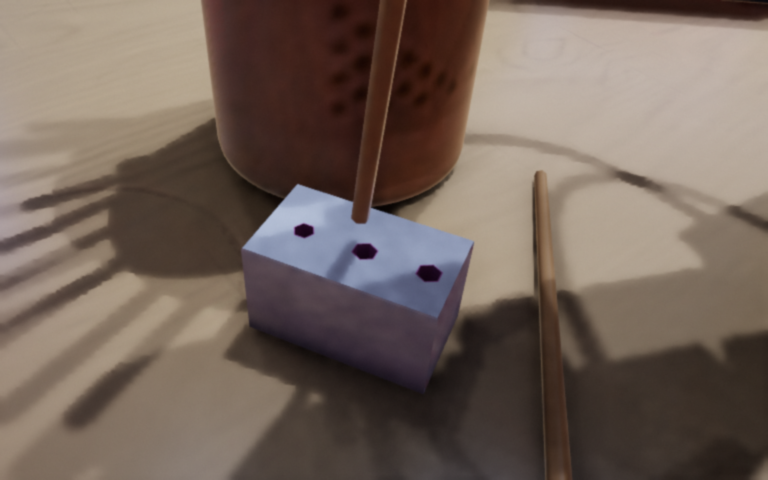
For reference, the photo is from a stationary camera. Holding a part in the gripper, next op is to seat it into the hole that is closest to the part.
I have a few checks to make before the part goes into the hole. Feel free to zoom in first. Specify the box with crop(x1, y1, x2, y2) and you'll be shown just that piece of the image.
crop(320, 140, 470, 290)
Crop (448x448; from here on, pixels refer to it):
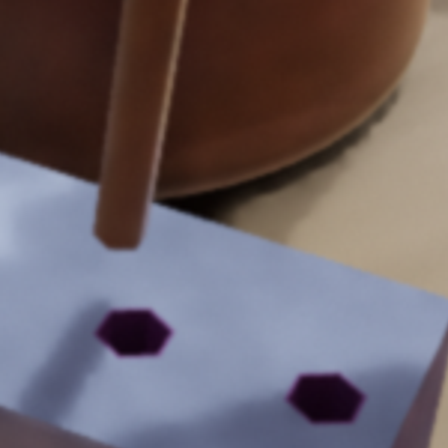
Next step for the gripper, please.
Tilt the part's tail end 4.2° left and 2.7° to the near side, pivoting on its bottom. Shift the part 1.9 mm right and 4.5 mm to the near side. Then slide it straight in.
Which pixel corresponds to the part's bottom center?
(119,234)
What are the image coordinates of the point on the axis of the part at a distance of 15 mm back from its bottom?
(140,95)
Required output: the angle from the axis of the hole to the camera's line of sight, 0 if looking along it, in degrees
46.1°
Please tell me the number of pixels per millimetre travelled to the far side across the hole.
7.8
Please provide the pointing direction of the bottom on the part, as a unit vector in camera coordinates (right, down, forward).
[-0.14, 0.76, 0.64]
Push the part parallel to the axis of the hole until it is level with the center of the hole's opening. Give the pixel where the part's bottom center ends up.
(115,297)
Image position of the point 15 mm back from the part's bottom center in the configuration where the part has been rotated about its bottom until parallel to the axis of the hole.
(127,98)
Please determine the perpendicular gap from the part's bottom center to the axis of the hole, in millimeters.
4.9 mm
